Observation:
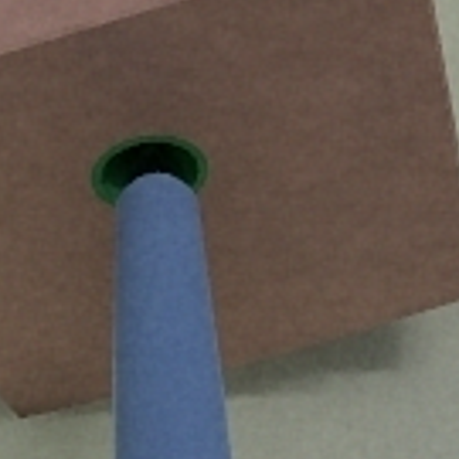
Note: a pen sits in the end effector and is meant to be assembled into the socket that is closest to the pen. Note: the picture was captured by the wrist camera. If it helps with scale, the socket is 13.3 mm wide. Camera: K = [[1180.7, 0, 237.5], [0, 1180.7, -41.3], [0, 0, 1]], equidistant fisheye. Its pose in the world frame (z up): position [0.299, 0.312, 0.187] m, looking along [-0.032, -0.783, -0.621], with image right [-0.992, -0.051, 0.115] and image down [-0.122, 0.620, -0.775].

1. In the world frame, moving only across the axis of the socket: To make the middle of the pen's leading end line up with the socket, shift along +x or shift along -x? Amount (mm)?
0.8 mm -x
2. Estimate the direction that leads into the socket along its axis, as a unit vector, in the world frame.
[0.22, -0.98, 0.00]
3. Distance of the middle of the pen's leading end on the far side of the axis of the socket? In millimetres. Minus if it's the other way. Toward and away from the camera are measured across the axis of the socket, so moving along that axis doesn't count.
-8.1
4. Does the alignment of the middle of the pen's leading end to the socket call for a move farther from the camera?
Yes
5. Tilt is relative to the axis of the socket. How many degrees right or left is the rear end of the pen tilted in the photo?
4° left.
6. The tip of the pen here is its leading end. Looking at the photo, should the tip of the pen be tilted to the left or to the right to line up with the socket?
To the left.
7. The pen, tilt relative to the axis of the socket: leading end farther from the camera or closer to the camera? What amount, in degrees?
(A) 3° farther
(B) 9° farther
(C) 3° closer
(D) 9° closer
B
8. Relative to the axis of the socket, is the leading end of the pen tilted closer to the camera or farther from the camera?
Farther
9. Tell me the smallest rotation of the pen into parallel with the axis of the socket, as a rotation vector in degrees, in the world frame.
[-8, -2, 5]
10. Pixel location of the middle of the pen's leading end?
(156, 196)
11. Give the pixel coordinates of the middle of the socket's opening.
(149, 175)
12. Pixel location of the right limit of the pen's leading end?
(194, 192)
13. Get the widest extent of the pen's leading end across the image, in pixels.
76
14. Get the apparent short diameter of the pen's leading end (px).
56
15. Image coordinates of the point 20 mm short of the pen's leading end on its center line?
(163, 316)
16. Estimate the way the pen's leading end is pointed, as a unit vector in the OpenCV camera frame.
[-0.09, -0.51, 0.86]
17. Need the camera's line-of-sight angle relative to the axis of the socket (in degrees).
50
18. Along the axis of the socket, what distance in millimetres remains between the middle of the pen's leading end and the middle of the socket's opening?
10.3 mm
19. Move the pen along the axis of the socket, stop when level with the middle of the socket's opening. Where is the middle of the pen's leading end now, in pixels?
(147, 134)
